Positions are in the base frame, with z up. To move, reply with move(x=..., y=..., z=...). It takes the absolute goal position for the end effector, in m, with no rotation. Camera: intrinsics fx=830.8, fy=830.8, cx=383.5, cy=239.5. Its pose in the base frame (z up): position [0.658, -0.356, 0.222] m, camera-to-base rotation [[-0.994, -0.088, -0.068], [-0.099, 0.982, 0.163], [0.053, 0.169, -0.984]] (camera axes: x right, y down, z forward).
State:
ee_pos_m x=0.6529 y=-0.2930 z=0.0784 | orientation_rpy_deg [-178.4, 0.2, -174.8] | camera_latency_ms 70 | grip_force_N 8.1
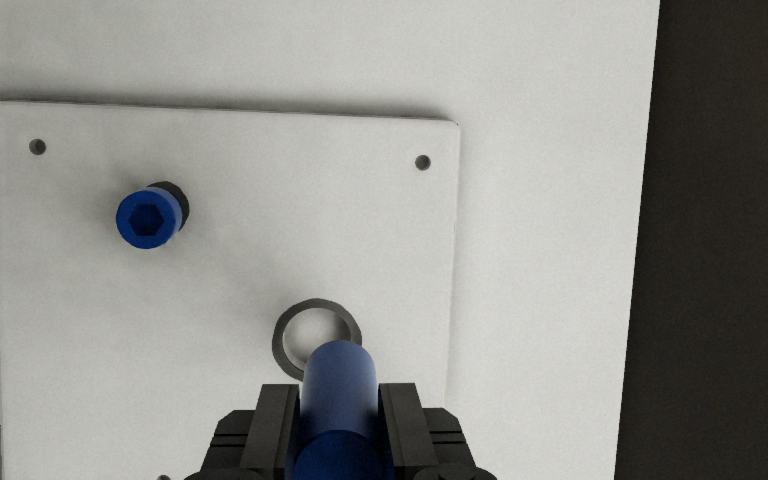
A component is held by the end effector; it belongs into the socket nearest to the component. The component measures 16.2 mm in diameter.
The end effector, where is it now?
x=0.6529 y=-0.2930 z=0.0784

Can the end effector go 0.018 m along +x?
move(x=0.6709, y=-0.2930, z=0.0784)

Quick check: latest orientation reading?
[-178.4, 0.2, -174.8]
